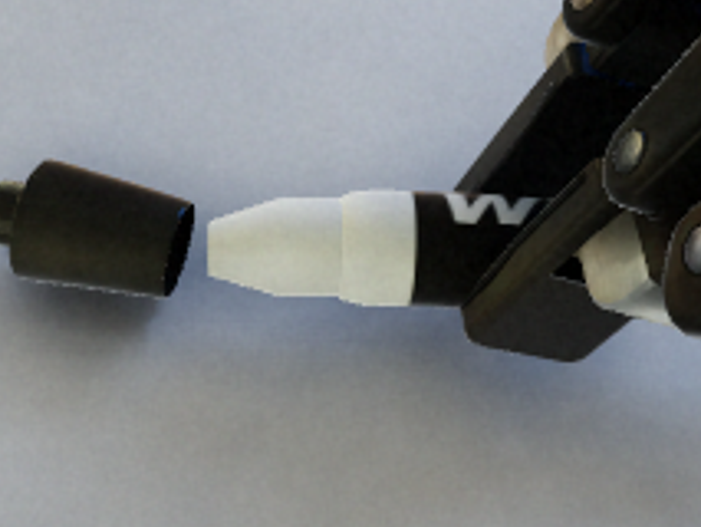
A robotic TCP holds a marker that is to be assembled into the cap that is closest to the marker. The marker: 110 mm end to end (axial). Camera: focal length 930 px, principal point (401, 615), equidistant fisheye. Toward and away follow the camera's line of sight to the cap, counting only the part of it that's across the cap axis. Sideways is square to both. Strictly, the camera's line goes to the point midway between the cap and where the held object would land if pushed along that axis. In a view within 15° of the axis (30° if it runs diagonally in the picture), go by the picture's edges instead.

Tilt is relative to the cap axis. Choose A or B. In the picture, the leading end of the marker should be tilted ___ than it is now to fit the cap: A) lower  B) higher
B
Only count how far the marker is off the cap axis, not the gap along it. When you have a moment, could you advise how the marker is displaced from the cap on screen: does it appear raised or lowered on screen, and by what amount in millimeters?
Raised, 1.4 mm
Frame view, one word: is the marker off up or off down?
up
